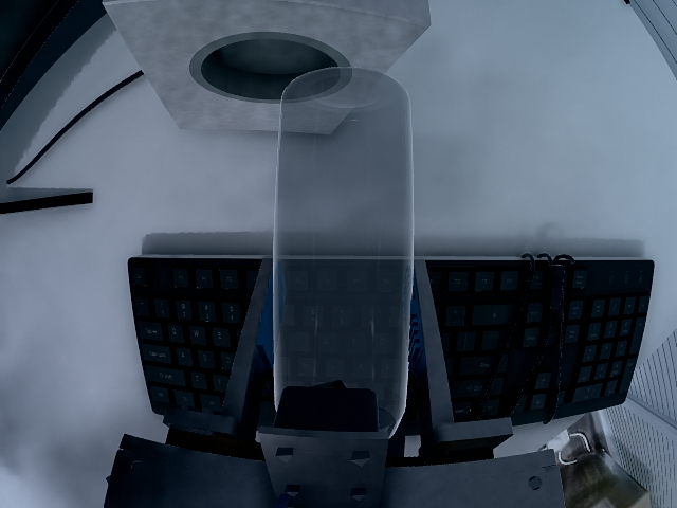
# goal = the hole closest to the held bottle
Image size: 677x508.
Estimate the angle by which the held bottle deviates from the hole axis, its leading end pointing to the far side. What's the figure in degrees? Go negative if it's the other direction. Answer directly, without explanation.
3

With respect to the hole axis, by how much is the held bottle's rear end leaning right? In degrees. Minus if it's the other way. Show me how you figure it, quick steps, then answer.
Leading end at (345, 93)
50 mm back along its center line: (344, 192)
If it were straight, that would be at (344, 193)
The difference has a component of 0.4 px left
At about 2.16 px/mm, that's 0.4 / 2.16 = 0.2 mm
Its rear end leans asin(0.2 / 50) = 0° that way
Final answer: 0

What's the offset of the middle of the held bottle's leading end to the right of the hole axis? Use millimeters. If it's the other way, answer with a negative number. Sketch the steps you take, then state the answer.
Leading end at (345, 93), hole at (270, 74)
Gap along the axis ≈ 3.3 mm
Pushed straight in, it lands at (346, 87)
Its miss has a component of 76.4 px right
Scale that way ≈ 2.13 px/mm
Offset = 76.4 / 2.13 = 35.9 mm
Final answer: 35.9

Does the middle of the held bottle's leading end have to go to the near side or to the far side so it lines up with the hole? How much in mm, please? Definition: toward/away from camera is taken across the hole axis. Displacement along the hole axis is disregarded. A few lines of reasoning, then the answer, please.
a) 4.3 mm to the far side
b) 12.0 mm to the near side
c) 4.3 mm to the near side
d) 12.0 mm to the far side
Leading end at (345, 93), hole at (270, 74)
Gap along the axis ≈ 3.3 mm
Pushed straight in, it lands at (346, 87)
Its miss has a component of 10.6 px to the far side
Scale that way ≈ 0.88 px/mm
Offset = 10.6 / 0.88 = 12.0 mm
Final answer: b

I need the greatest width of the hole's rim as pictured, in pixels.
140

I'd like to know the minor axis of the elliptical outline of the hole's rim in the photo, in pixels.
61

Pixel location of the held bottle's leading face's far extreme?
(339, 115)

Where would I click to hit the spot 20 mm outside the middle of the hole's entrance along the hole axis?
(267, 114)

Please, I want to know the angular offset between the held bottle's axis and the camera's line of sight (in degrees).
64

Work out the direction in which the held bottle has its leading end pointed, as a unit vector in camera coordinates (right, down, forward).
[0.02, -1.00, -0.01]

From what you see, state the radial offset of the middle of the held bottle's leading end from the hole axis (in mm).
37.9
